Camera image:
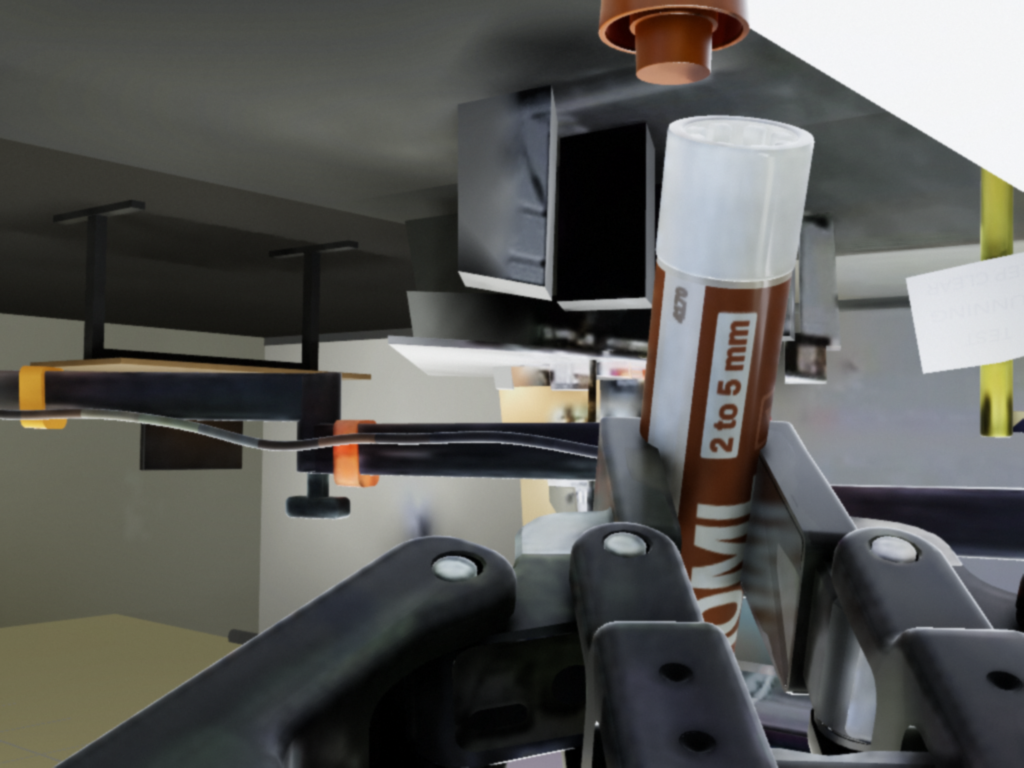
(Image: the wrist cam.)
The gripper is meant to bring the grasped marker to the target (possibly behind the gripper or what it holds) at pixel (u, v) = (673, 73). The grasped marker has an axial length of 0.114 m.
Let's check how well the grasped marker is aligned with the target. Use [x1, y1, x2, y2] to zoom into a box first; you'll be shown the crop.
[600, 20, 950, 370]
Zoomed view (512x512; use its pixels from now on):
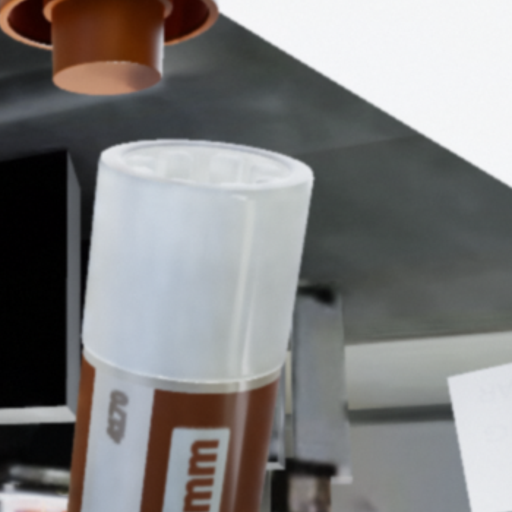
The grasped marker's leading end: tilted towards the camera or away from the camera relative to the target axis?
towards
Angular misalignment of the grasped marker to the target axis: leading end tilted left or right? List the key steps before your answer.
Leading end at [205, 162]
20 mm back along its center line: [177, 385]
If it were straight, that would be at [204, 398]
The difference has a component of 25.0 px left
At about 11.78 px/mm, that's 25.0 / 11.78 = 2.1 mm
Its rear end leans asin(2.1 / 20) = 6° that way, so its leading end points right
Final answer: right
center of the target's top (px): [107, 78]
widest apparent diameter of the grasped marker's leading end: 215 px
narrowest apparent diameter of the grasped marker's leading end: 47 px
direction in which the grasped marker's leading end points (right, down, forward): [0.04, -0.90, -0.43]
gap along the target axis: 7.4 mm
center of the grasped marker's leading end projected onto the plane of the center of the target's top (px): [206, 75]
